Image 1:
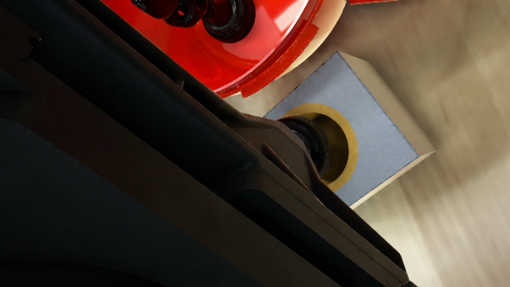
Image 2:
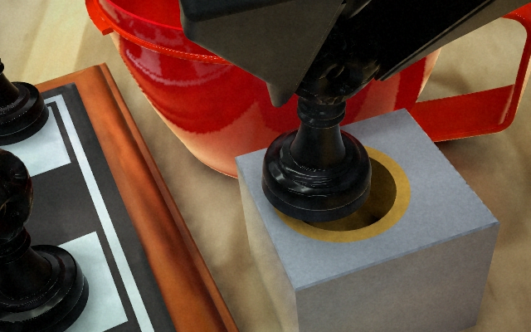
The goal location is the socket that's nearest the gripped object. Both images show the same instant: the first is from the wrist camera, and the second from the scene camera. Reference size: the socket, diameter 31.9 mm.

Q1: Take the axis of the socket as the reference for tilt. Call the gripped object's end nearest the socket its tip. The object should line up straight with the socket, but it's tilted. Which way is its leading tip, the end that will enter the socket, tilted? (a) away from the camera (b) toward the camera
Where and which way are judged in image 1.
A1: a
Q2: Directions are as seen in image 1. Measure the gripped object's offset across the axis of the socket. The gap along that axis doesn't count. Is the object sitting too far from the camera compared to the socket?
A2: Yes
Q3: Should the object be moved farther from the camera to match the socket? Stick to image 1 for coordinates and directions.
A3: No
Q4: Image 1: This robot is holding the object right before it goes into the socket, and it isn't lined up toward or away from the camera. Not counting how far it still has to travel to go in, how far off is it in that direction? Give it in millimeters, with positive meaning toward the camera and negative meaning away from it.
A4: -6.8 mm
